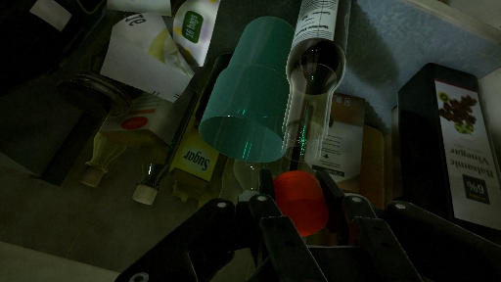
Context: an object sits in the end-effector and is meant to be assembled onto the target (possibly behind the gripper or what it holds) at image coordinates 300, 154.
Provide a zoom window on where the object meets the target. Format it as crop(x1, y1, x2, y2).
crop(210, 90, 360, 240)
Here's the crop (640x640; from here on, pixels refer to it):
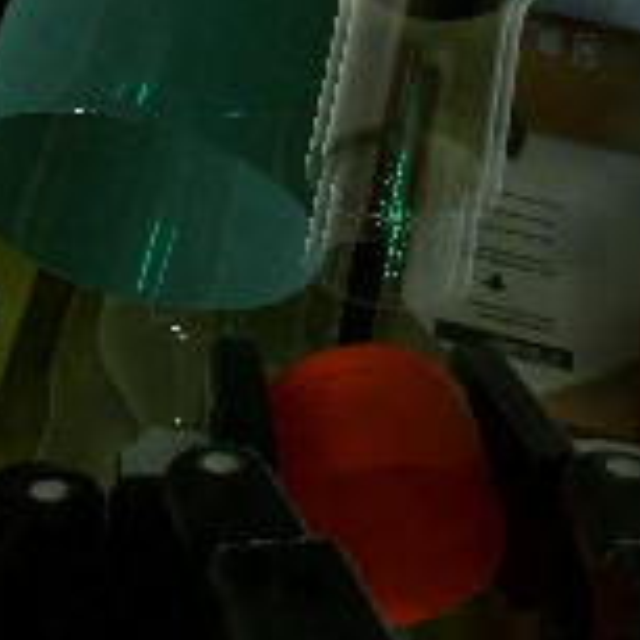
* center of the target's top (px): (384, 274)
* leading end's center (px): (358, 428)
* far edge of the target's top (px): (378, 309)
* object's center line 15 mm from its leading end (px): (375, 507)
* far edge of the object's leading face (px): (360, 504)
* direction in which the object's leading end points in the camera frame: [-0.01, -0.54, 0.84]
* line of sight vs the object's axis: 44 degrees
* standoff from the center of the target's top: 26.7 mm
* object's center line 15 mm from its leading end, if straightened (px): (341, 530)
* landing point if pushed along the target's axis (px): (386, 265)
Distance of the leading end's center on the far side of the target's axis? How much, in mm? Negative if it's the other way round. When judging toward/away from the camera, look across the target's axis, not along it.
-2.9
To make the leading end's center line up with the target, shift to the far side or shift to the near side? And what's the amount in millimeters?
2.9 mm to the far side
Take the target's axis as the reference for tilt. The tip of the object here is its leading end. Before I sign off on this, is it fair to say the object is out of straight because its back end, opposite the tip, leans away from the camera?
No
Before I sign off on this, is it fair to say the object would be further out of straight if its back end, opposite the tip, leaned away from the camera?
No
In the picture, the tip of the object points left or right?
left
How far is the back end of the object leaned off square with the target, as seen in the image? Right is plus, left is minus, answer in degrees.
15°
